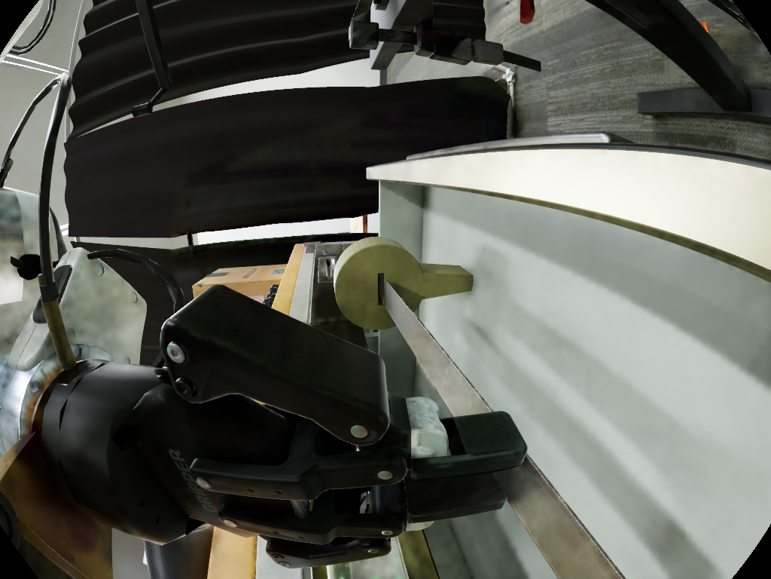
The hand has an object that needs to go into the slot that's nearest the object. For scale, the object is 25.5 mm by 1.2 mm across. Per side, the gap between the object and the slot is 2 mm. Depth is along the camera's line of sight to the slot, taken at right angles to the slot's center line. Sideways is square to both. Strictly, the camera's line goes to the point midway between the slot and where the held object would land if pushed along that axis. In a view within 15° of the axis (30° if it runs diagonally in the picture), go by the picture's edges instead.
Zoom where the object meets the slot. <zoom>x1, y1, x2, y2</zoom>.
<zoom>320, 250, 450, 380</zoom>
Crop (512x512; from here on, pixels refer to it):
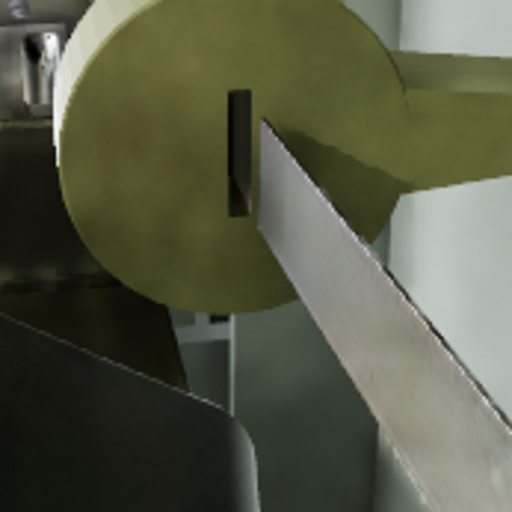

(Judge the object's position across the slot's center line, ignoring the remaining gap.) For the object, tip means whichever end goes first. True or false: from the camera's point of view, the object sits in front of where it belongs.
False

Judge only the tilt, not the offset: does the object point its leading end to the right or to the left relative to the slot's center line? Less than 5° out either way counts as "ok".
ok

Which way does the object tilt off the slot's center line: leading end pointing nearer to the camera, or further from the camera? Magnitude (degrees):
1° further

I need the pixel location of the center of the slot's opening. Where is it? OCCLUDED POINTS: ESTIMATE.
[239, 154]

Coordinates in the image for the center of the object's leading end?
[261, 173]

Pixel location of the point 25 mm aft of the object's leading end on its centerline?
[290, 214]

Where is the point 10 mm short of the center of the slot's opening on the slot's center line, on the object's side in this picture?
[248, 171]

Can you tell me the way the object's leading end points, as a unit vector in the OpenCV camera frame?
[-0.23, -0.32, 0.92]

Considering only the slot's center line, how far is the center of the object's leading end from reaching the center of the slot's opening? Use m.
0.003 m

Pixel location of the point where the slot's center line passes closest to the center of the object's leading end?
[242, 160]

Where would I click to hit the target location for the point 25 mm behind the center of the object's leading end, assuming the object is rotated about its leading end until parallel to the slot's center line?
[285, 219]

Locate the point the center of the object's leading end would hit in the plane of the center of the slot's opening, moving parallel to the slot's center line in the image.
[258, 167]

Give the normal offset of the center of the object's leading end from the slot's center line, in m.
0.005
